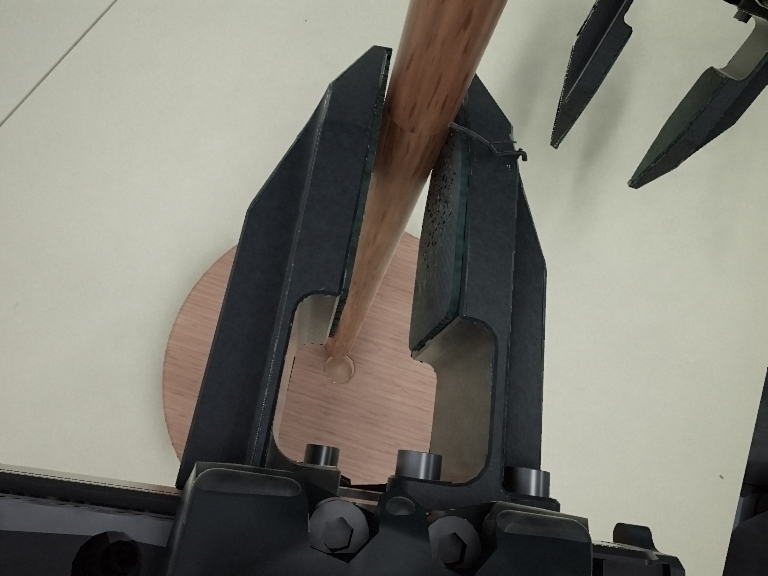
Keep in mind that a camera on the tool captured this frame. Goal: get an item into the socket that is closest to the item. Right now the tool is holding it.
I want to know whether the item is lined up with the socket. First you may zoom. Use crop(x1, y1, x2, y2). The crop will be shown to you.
crop(260, 290, 390, 420)
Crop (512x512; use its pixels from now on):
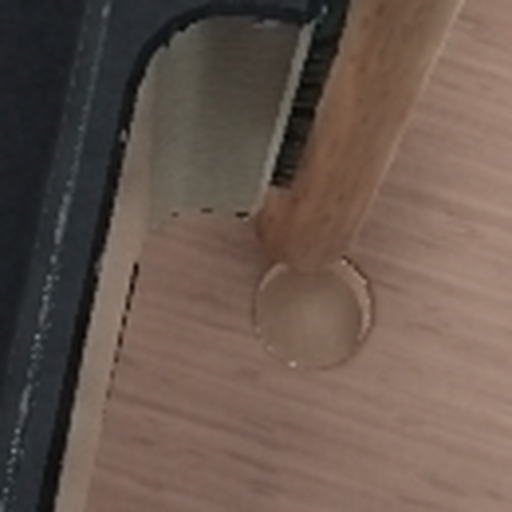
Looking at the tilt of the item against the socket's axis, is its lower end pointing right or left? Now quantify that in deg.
Left, 1.4°
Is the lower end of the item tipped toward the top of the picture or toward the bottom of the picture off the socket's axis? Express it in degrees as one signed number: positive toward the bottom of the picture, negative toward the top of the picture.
4.5
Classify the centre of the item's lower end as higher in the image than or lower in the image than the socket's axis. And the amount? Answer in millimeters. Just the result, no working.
Higher, 10 mm
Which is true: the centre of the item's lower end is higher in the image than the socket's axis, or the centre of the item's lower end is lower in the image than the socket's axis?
Higher
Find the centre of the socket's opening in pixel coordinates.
(313, 307)
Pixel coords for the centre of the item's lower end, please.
(306, 218)
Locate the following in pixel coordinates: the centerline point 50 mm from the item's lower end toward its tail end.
(358, 69)
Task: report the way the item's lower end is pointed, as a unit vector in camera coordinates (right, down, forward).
[-0.17, 0.36, 0.92]
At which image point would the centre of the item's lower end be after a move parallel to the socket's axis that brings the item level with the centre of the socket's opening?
(305, 220)
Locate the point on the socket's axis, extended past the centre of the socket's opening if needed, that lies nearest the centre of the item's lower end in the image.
(314, 305)
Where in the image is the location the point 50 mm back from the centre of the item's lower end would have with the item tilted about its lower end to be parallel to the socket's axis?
(343, 111)
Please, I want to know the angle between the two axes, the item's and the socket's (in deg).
4.7°
